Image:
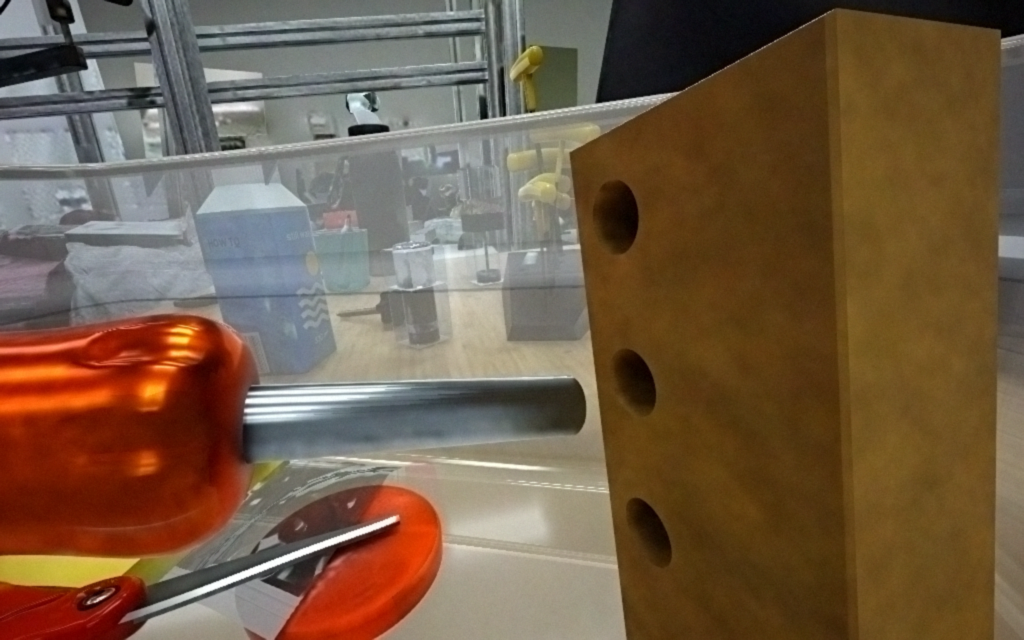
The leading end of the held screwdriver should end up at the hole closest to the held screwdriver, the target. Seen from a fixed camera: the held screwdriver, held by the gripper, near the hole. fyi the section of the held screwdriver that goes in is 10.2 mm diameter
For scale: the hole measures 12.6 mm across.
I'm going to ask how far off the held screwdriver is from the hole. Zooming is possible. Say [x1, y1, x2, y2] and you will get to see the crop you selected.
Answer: [340, 180, 720, 560]
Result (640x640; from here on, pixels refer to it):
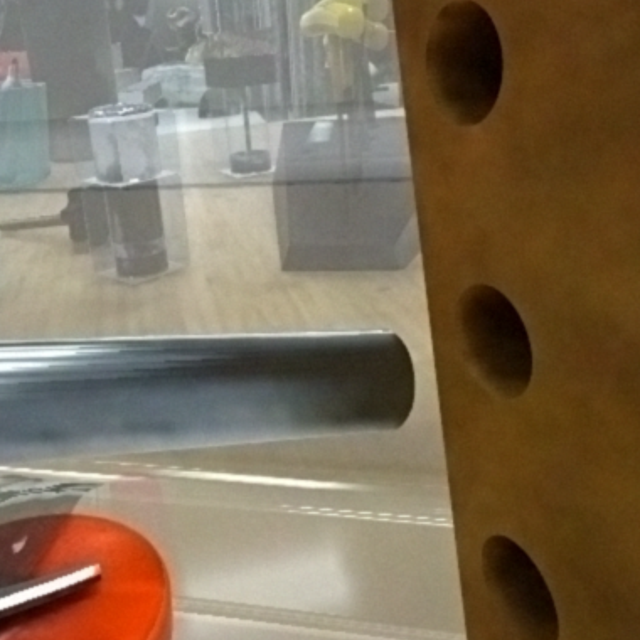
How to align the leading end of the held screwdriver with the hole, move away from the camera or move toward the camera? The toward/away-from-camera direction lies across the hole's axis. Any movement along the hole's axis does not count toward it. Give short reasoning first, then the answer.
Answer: Leading end at [391, 378], hole at [490, 341]
Gap along the axis ≈ 11.7 mm
Pushed straight in, it lands at [484, 351]
Its miss has a component of 8.9 px away from the camera
Scale that way ≈ 5.38 px/mm
Offset = 8.9 / 5.38 = 1.7 mm
Final answer: toward
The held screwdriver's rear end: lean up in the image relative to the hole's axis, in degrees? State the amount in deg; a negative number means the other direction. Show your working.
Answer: Leading end at [391, 378]
30 mm back along its center line: [89, 396]
If it were straight, that would be at [96, 466]
The difference has a component of 68.6 px up in the image
At about 11.62 px/mm, that's 68.6 / 11.62 = 5.9 mm
Its rear end leans asin(5.9 / 30) = 11° that way, so its leading end points down in the image
Final answer: 11
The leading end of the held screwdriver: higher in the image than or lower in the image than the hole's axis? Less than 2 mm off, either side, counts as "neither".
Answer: neither
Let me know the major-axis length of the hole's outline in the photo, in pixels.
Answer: 122 px
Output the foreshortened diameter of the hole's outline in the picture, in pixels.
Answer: 69 px
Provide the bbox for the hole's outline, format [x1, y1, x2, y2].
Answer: [454, 283, 532, 400]
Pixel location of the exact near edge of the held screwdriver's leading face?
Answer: [416, 372]
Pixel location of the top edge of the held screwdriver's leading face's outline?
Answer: [385, 329]
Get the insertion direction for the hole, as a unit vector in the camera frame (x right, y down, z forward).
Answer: [0.91, -0.18, 0.38]
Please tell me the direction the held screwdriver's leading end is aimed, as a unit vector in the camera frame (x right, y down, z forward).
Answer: [0.93, 0.02, 0.36]
